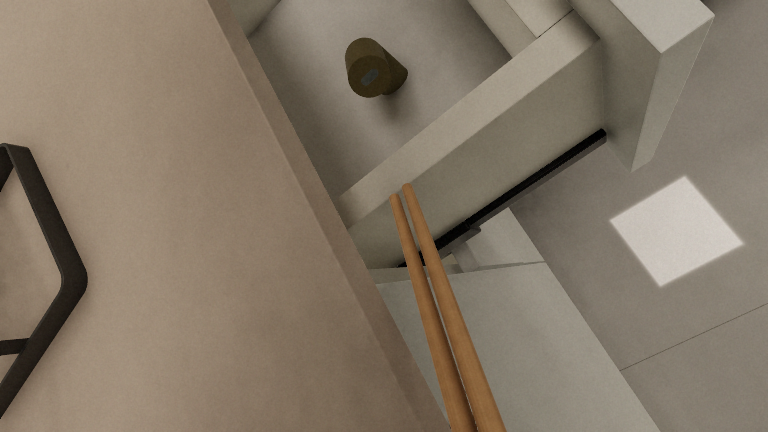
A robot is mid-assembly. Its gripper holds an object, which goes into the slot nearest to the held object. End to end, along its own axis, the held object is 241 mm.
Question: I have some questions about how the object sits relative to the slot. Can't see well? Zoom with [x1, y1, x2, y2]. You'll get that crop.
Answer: [250, 0, 520, 270]
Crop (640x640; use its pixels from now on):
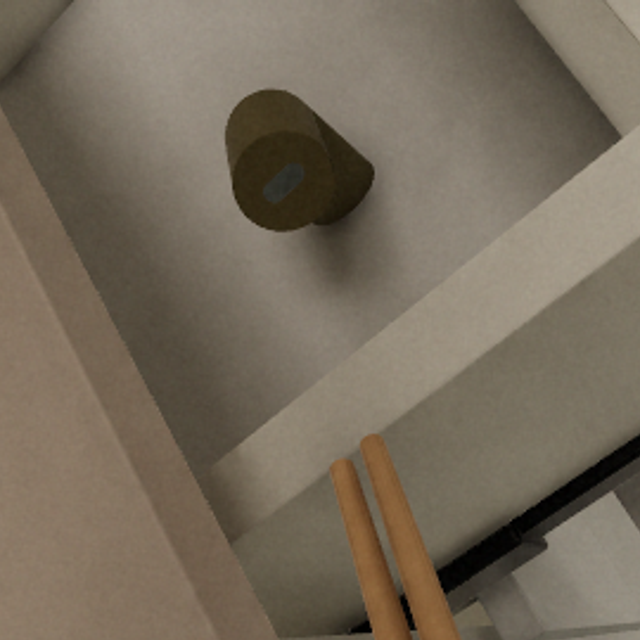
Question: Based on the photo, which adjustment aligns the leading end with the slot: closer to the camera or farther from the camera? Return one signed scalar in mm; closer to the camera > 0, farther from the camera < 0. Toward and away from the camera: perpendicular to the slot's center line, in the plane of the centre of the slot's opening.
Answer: -2.1
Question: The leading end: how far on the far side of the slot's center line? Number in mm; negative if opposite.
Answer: -2.1
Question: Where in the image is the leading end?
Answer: (356,453)
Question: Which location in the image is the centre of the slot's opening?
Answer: (283,182)
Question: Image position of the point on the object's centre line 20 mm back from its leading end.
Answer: (377,520)
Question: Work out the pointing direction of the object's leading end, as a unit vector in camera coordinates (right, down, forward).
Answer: [-0.15, -0.61, 0.78]
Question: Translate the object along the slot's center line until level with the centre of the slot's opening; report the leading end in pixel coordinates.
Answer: (281,176)
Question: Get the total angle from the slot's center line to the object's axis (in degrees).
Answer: 2
